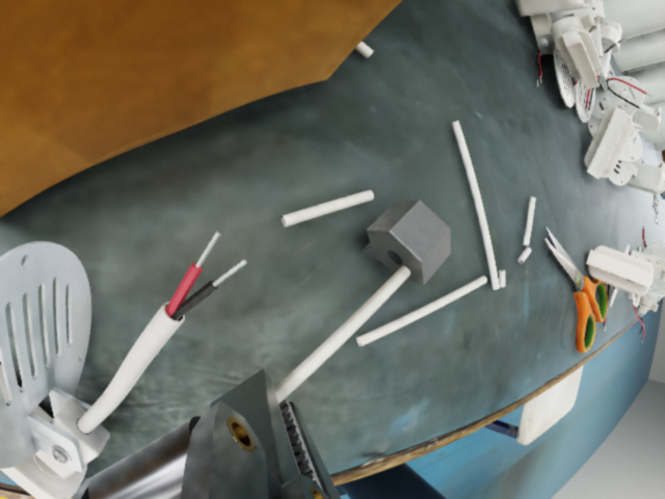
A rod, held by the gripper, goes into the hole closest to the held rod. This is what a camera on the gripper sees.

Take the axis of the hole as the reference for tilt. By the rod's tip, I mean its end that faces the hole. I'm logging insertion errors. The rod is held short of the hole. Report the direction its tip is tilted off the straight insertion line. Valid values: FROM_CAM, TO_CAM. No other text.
FROM_CAM

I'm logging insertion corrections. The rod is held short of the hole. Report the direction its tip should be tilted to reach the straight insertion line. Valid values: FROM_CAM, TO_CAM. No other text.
TO_CAM

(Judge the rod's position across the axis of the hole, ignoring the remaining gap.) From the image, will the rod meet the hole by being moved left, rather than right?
Yes

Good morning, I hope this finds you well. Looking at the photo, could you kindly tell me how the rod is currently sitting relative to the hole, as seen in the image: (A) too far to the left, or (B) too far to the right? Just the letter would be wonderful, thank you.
B
